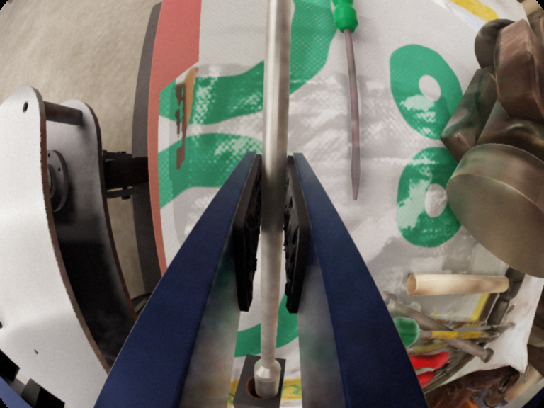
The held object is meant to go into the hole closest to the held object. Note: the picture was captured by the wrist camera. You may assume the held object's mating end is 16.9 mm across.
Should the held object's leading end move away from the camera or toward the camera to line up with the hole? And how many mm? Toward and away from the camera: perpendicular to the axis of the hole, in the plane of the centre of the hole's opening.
Away, 3.2 mm
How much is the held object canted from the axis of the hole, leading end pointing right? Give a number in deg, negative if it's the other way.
-1
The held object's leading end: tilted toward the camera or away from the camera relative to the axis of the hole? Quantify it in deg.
Away, 1°
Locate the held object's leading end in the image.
(266, 389)
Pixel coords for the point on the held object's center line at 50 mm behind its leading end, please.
(267, 357)
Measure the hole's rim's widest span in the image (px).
27 px
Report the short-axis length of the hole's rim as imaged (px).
22 px
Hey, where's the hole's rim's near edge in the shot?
(261, 398)
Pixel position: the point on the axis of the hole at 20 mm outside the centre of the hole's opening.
(260, 375)
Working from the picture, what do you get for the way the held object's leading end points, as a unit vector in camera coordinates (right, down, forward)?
[-0.03, 0.93, 0.36]
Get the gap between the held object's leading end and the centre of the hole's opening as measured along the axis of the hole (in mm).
1.3 mm
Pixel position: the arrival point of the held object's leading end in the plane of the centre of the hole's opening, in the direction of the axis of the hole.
(266, 390)
